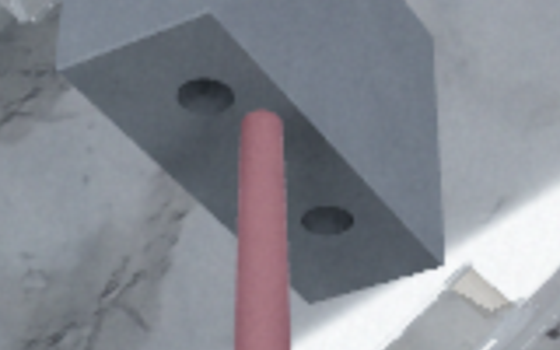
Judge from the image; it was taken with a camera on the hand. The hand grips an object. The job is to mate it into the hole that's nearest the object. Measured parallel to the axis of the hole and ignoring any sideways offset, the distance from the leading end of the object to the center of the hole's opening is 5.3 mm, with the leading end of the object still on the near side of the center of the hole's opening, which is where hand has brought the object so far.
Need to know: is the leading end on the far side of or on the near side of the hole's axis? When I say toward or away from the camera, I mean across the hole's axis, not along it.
Near side
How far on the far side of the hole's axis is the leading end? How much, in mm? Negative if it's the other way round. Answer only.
-3.0
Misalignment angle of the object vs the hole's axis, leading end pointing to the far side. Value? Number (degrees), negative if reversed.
0
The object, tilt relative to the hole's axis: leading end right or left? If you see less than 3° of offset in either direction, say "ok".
ok
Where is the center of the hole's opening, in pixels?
x=205, y=96
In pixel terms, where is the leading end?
x=261, y=119
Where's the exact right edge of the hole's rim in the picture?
x=234, y=97
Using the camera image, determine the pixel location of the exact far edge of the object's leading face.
x=260, y=131
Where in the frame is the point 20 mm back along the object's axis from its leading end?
x=261, y=271
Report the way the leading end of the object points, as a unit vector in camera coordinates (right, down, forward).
[0.01, -0.83, 0.55]
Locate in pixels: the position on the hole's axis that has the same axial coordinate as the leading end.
x=203, y=133
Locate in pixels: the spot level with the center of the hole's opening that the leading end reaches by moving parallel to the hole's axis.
x=262, y=82
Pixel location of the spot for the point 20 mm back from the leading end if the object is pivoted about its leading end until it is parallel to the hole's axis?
x=258, y=270
